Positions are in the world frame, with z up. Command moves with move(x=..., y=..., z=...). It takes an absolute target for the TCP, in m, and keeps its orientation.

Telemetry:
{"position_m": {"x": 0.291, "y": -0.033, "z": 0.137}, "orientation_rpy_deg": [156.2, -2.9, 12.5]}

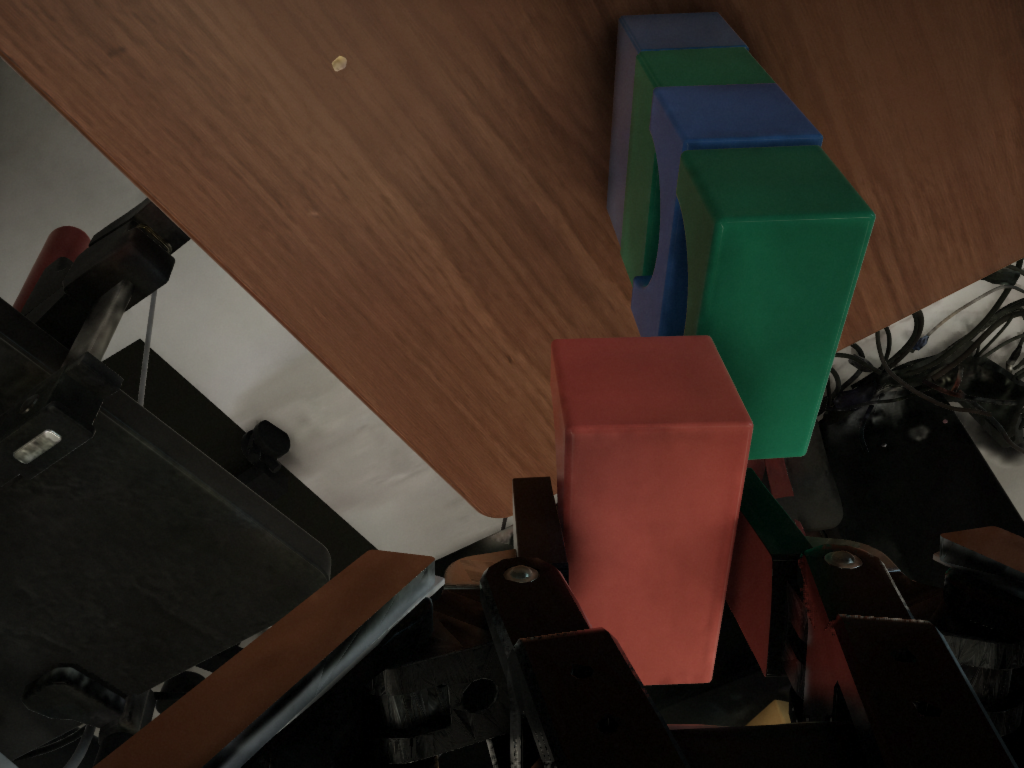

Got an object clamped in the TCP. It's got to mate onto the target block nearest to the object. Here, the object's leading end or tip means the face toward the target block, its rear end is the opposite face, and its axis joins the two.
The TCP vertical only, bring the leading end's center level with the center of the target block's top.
move(x=0.291, y=-0.033, z=0.128)
